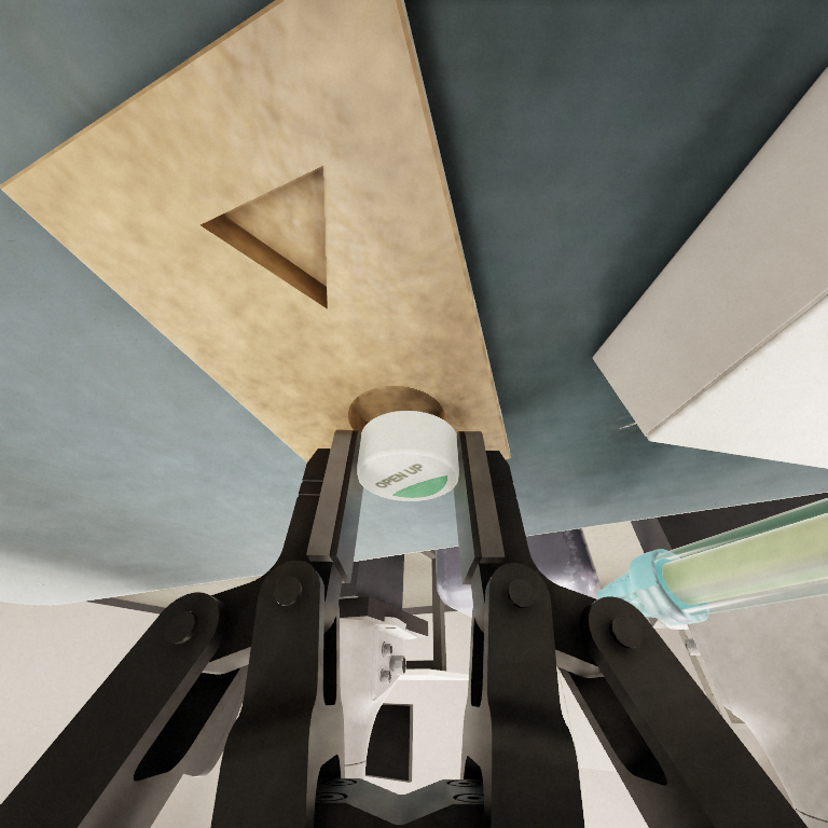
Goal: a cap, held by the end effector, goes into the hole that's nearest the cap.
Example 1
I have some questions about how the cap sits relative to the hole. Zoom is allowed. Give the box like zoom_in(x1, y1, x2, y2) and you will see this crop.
zoom_in(260, 340, 500, 580)
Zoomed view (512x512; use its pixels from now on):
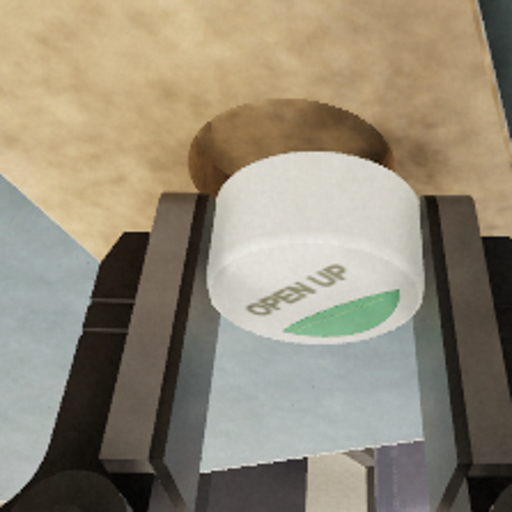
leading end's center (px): (318, 216)
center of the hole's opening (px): (291, 173)
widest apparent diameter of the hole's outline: 208 px
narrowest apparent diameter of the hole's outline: 133 px
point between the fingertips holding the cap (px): (316, 266)
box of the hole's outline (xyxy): [187, 98, 395, 232]
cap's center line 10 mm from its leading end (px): (315, 274)
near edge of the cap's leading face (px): (323, 150)
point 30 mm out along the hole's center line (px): (279, 348)
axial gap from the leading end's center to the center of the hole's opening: 8.8 mm
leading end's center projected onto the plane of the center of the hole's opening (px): (319, 171)
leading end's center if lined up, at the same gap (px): (288, 217)
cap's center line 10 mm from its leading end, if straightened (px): (316, 273)
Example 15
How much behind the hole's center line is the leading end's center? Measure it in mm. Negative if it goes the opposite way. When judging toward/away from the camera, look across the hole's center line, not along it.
-0.7
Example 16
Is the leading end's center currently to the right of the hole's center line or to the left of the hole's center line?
right
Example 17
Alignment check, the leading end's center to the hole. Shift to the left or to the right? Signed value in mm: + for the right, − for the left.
-4.4
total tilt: 1 degree
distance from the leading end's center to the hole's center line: 4.5 mm
